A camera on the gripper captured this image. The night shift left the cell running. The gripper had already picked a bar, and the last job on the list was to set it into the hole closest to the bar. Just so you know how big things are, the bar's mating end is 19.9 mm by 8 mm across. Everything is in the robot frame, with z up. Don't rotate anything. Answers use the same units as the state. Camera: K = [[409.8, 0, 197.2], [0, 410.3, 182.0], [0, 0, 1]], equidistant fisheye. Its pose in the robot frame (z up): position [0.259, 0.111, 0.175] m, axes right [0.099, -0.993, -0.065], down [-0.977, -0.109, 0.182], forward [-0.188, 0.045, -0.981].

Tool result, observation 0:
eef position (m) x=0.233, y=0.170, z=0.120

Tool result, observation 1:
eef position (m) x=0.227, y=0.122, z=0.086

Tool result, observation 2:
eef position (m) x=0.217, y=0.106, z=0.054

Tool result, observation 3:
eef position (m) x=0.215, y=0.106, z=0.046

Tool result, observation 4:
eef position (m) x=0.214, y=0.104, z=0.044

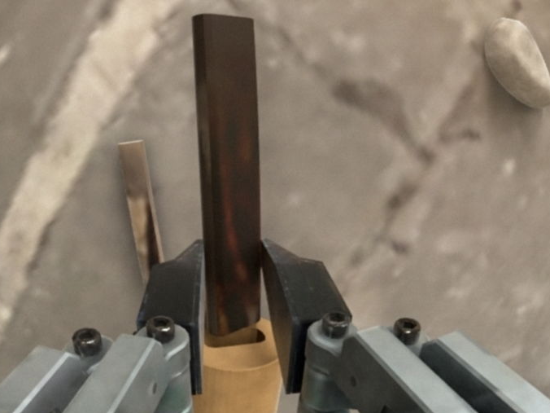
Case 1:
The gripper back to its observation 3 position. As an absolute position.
x=0.215, y=0.106, z=0.046

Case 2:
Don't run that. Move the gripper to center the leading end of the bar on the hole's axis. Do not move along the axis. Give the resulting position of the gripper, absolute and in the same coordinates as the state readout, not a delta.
x=0.214, y=0.104, z=0.049

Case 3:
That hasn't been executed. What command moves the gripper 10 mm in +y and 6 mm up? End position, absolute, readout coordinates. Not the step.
x=0.214, y=0.114, z=0.050
